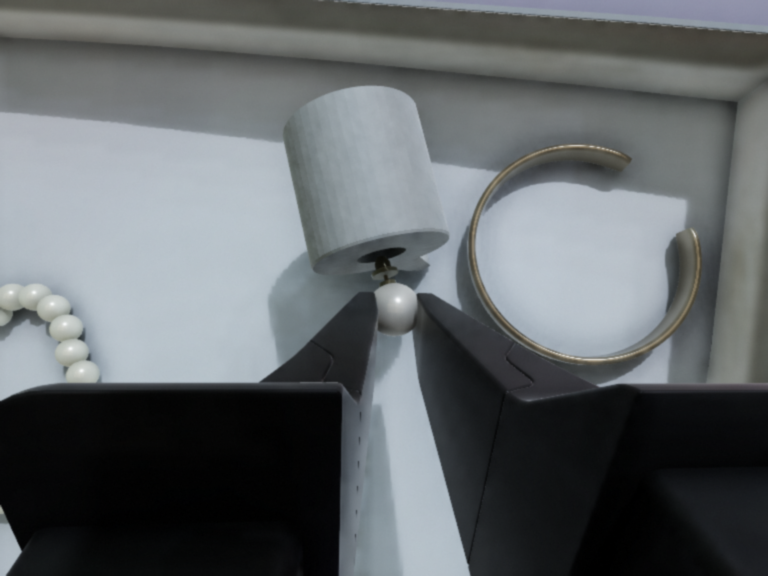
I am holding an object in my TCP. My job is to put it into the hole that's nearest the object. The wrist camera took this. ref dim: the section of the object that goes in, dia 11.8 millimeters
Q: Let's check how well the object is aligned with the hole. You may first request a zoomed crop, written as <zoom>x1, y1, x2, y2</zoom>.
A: <zoom>300, 210, 440, 350</zoom>
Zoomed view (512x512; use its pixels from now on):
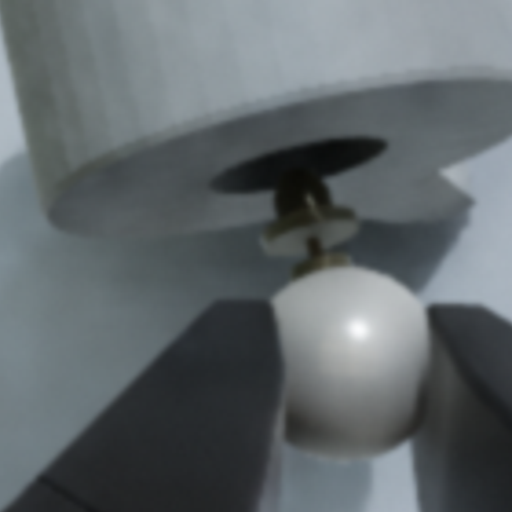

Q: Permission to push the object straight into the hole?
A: No. Swing the object's rear end 7 degrees farther from the camera, pivoting on its leading end. Then guide it straight in.

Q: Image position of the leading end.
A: (294, 171)

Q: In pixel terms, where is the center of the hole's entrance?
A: (298, 166)

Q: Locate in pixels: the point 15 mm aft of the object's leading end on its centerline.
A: (348, 378)

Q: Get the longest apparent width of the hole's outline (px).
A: 183

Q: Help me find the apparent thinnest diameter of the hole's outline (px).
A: 38

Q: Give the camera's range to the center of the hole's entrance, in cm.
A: 11.3 cm

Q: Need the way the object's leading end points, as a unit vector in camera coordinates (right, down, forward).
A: [-0.24, -0.94, 0.25]

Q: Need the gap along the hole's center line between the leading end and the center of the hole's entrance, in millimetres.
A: 0.3

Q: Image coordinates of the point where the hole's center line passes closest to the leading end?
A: (299, 171)

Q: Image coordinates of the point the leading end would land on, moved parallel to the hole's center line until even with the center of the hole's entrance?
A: (293, 166)
